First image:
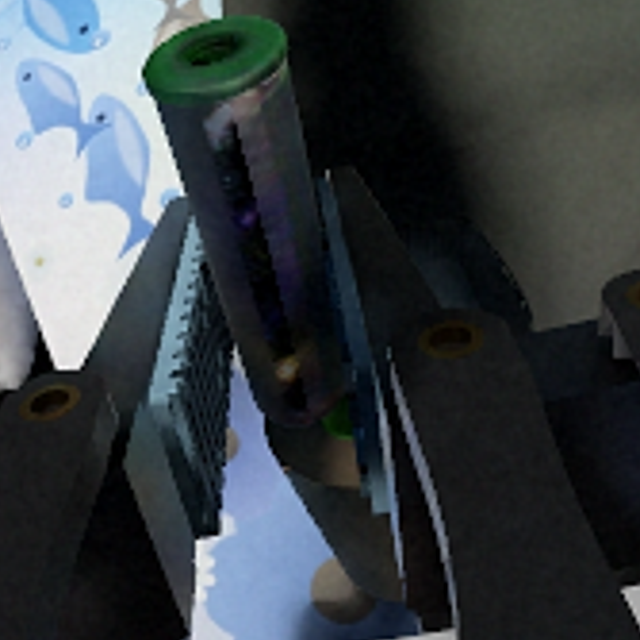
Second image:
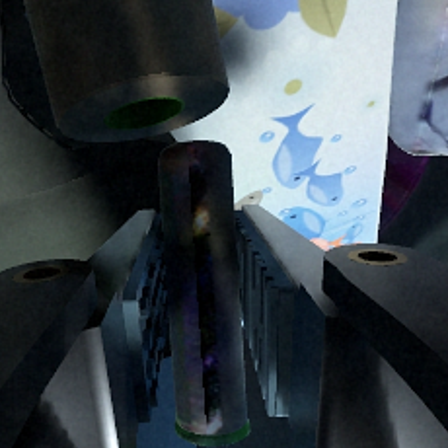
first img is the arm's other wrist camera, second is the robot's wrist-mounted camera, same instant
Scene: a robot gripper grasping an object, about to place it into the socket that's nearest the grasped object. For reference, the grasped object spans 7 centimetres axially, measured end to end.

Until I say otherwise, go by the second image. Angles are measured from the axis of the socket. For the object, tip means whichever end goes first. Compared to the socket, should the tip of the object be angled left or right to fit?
Left.

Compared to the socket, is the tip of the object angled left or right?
Right.

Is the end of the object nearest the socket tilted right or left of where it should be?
right

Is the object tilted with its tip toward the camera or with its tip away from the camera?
It's tilted 4° with its tip away from the camera.

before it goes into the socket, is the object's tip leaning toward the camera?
no

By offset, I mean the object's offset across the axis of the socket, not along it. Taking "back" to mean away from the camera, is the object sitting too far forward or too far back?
too far forward

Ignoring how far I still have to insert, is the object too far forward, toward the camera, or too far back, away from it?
It's too far forward.

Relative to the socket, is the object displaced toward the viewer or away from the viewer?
Toward the viewer

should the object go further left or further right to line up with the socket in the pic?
further left

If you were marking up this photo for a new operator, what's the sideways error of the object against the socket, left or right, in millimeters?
Right, 9.8 mm

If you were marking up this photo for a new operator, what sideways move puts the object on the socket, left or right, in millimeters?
Left, 9.8 mm
